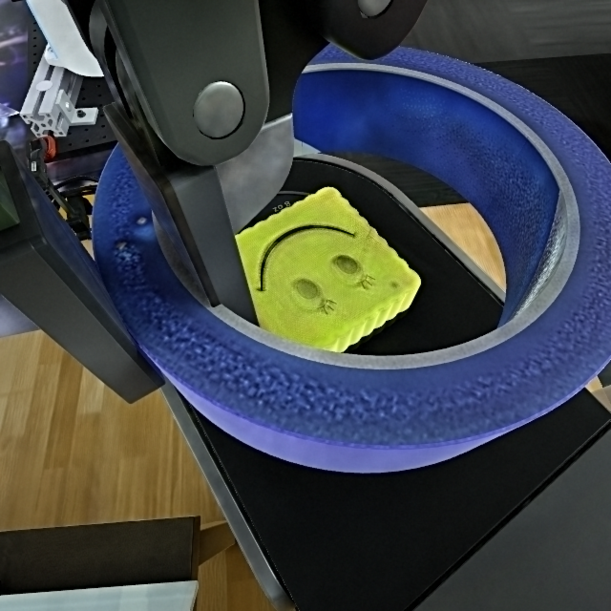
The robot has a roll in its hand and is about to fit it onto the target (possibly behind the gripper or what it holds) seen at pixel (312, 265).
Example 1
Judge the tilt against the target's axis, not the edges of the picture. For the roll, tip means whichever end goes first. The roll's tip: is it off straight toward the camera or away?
Toward, by 4°.

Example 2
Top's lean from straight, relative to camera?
4° away from the camera.

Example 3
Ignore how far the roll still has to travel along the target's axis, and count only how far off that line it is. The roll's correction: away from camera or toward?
Away from the camera.

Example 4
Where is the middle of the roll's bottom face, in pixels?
(348, 251)

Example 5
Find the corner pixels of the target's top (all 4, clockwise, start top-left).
(203, 249), (331, 181), (428, 282), (288, 374)

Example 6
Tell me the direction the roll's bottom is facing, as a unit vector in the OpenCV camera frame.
[-0.01, 0.51, 0.86]

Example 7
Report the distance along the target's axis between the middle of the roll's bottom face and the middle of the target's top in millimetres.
22.1 mm

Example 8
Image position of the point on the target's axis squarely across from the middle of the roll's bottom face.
(313, 220)

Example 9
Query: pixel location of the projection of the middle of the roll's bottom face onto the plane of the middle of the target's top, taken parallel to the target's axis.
(341, 293)

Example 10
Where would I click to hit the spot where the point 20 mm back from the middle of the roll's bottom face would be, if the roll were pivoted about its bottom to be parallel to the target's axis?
(357, 195)
